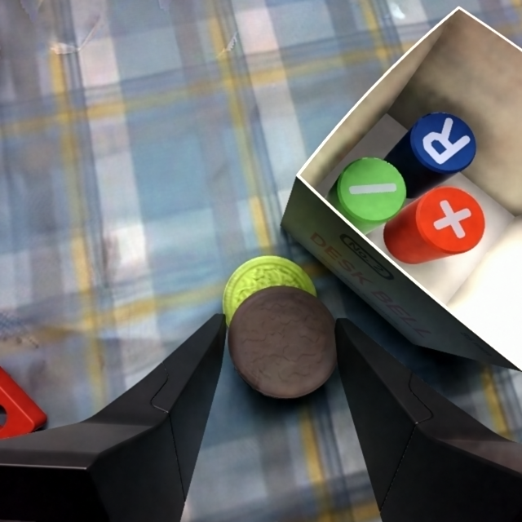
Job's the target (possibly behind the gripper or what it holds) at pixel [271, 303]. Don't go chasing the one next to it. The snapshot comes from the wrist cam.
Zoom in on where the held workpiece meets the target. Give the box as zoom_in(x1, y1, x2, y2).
zoom_in(150, 212, 460, 522)
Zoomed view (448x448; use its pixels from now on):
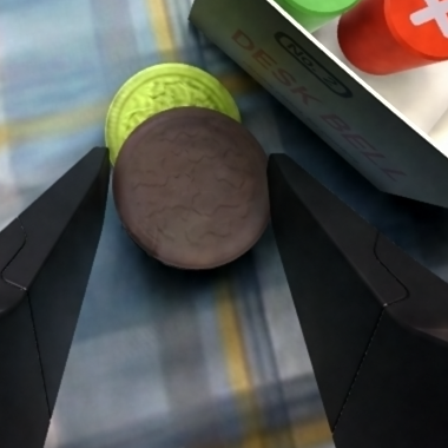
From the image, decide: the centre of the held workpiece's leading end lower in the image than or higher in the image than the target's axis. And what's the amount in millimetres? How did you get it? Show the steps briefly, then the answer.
Leading end at (191, 184), target at (175, 131)
Gap along the axis ≈ 10.5 mm
Pushed straight on, it lands at (188, 180)
Its miss has a component of 48.7 px down in the image
Scale that way ≈ 3.21 px/mm
Offset = 48.7 / 3.21 = 15.2 mm
=> Lower, 15.2 mm
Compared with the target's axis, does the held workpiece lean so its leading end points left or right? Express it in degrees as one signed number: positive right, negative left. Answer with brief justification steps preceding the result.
Leading end at (191, 184)
10 mm back along its center line: (193, 174)
If it were straight, that would be at (195, 189)
The difference has a component of 1.1 px left
At about 3.74 px/mm, that's 1.1 / 3.74 = 0.3 mm
Its back end leans asin(0.3 / 10) = 2° that way, so its leading end points right
=> 2
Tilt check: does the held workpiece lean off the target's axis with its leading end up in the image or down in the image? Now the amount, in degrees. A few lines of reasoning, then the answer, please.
Leading end at (191, 184)
10 mm back along its center line: (193, 174)
If it were straight, that would be at (195, 189)
The difference has a component of 14.4 px up in the image
At about 3.87 px/mm, that's 14.4 / 3.87 = 3.7 mm
Its back end leans asin(3.7 / 10) = 22° that way, so its leading end points down in the image
=> Down, 22°
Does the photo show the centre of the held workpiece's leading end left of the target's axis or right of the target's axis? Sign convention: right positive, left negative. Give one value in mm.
4.1
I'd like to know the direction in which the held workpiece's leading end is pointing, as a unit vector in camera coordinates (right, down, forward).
[0.01, 0.51, 0.86]
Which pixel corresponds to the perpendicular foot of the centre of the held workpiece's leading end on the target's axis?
(177, 131)
